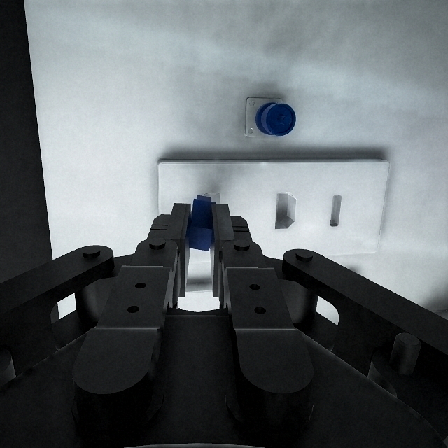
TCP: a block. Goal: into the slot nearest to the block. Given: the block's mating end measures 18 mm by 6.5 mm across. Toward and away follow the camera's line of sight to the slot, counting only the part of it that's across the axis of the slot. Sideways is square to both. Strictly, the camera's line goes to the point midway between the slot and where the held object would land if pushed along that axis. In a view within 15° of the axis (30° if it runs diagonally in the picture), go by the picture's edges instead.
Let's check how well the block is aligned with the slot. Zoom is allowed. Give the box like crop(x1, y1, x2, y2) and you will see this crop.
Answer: crop(140, 170, 240, 270)
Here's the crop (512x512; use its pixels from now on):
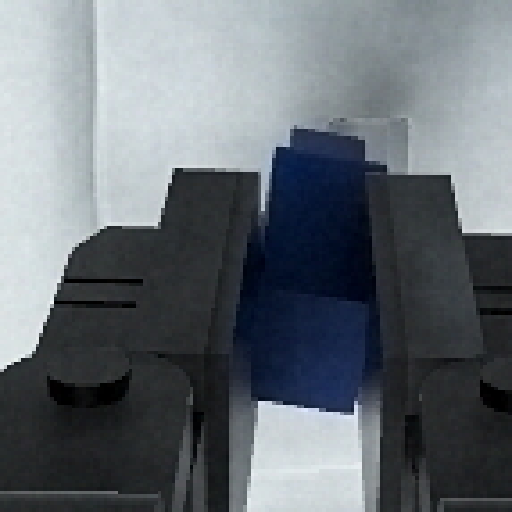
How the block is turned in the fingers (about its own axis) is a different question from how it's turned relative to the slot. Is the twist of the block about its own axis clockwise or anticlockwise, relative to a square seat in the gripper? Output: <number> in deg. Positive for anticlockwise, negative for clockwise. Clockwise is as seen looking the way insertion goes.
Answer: -9
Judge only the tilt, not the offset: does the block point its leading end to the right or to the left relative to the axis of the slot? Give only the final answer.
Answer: right
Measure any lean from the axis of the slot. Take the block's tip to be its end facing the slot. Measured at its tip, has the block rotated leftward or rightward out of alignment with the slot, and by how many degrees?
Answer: Rightward, 11°
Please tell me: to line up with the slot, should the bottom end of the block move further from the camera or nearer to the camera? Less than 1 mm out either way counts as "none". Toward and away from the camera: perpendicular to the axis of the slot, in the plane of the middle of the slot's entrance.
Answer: further
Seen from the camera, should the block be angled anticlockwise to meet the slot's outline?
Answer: Yes
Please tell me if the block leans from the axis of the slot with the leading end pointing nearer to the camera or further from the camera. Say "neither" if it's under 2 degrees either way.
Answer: neither
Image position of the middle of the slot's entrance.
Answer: (368, 221)
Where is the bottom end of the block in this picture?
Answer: (311, 228)
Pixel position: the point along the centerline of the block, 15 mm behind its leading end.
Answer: (309, 294)
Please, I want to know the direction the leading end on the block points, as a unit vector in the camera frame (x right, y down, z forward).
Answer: [-0.04, -0.39, 0.92]
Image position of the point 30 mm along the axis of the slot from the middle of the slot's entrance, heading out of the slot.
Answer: (432, 322)
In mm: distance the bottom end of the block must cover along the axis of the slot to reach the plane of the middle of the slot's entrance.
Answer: 8.6 mm
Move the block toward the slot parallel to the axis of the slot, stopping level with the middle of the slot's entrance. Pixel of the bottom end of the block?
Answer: (297, 203)
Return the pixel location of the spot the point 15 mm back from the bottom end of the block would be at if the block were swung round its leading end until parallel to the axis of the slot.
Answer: (337, 277)
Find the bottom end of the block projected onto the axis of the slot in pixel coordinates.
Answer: (384, 247)
